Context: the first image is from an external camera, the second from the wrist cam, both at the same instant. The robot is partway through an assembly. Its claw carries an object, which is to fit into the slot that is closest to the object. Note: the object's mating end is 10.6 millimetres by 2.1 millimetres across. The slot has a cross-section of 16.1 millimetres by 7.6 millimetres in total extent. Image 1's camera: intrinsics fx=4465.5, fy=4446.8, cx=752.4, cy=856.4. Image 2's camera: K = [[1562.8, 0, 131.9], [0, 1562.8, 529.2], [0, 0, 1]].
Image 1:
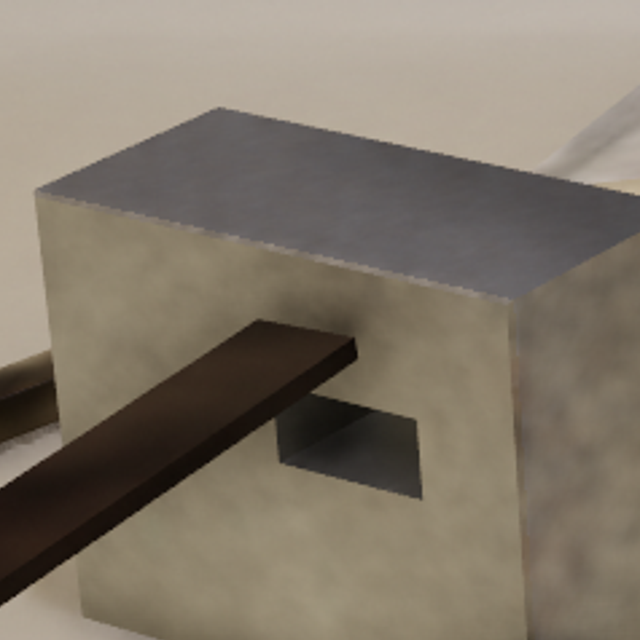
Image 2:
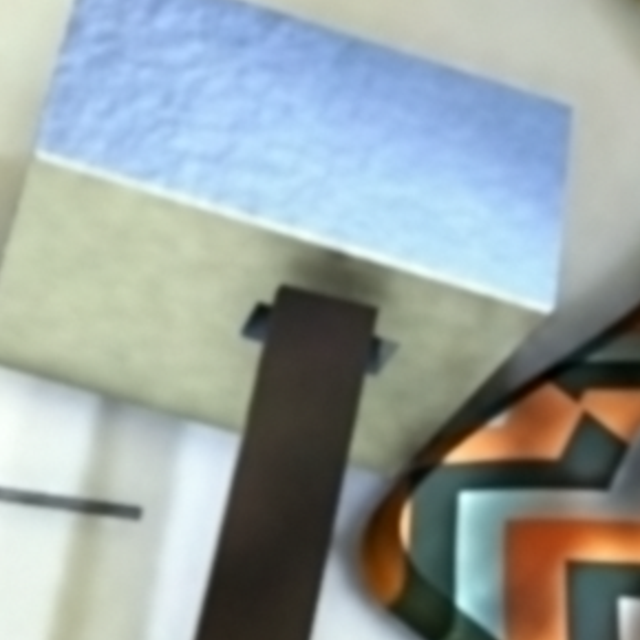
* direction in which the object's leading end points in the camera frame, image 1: [0.56, -0.51, 0.65]
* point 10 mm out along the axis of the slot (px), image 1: (273, 481)
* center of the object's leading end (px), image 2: (327, 297)
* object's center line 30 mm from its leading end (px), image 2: (268, 573)
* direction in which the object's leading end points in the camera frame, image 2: [0.22, -0.93, 0.30]
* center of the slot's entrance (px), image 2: (318, 339)
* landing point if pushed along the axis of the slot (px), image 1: (318, 333)
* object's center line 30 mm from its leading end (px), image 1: (80, 494)
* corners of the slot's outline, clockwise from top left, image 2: (258, 301), (401, 343), (375, 376), (237, 335)
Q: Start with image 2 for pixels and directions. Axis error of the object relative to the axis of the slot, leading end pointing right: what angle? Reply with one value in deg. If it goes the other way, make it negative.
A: 2
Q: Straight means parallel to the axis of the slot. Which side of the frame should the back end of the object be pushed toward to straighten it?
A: Right
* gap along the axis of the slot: 1.1 mm
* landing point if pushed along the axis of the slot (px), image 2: (328, 288)
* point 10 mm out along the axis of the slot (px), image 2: (305, 420)
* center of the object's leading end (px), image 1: (310, 337)
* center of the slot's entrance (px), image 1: (346, 441)
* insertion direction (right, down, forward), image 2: [0.19, -0.89, 0.41]
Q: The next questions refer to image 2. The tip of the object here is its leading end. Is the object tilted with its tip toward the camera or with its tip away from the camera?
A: It's tilted 6° with its tip toward the camera.
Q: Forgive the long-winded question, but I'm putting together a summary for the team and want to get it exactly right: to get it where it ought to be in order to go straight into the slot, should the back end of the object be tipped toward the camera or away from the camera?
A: Toward
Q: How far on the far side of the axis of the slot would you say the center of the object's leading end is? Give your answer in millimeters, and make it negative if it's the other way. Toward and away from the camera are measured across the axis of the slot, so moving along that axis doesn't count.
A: -10.0
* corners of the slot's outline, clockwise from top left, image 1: (271, 383), (417, 419), (422, 500), (278, 463)
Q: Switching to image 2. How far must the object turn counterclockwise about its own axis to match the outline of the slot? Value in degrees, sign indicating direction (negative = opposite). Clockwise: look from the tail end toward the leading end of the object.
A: -1
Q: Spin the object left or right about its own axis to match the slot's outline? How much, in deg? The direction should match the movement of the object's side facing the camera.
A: right, 1°
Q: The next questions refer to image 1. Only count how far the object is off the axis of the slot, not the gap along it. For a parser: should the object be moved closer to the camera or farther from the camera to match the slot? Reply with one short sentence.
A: It should be moved farther from the camera.
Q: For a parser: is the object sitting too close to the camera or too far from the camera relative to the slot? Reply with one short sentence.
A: It is too close to the camera.
